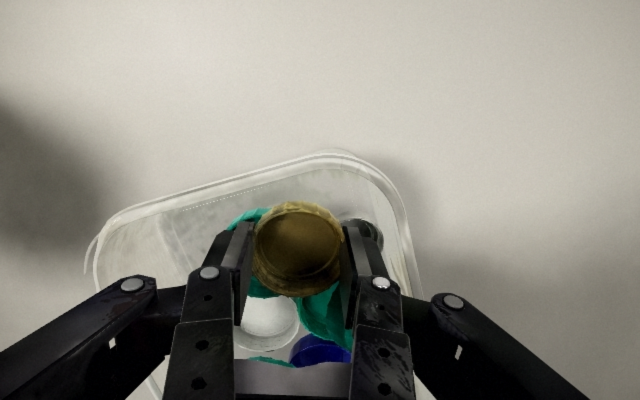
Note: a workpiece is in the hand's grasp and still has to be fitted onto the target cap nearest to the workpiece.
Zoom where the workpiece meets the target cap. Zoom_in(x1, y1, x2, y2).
zoom_in(150, 120, 430, 400)
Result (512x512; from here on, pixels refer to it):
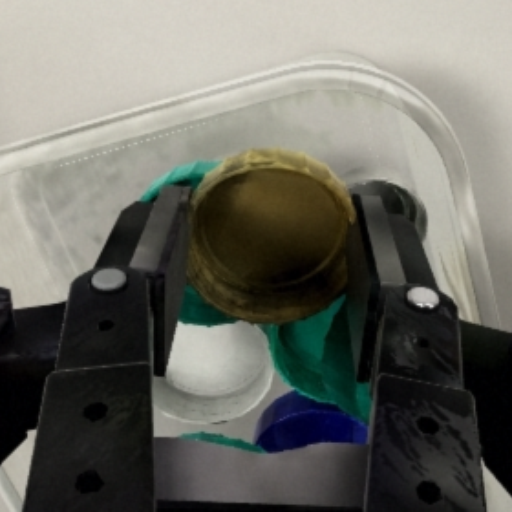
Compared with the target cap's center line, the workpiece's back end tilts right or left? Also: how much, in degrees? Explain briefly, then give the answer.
Leading end at [272, 224]
10 mm back along its center line: [271, 246]
If it were straight, that would be at [271, 243]
The difference has a component of 0.5 px right
At about 4.57 px/mm, that's 0.5 / 4.57 = 0.1 mm
Its back end leans asin(0.1 / 10) = 1° that way, so its leading end points left
Answer: 1 deg right
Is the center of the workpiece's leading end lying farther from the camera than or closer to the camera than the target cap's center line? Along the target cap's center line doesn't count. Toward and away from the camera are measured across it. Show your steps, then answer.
Leading end at [272, 224], target cap at [206, 252]
Gap along the axis ≈ 1.8 mm
Pushed straight on, it lands at [272, 220]
Its miss has a component of 41.4 px closer to the camera
Scale that way ≈ 3.81 px/mm
Offset = 41.4 / 3.81 = 10.9 mm
Answer: closer
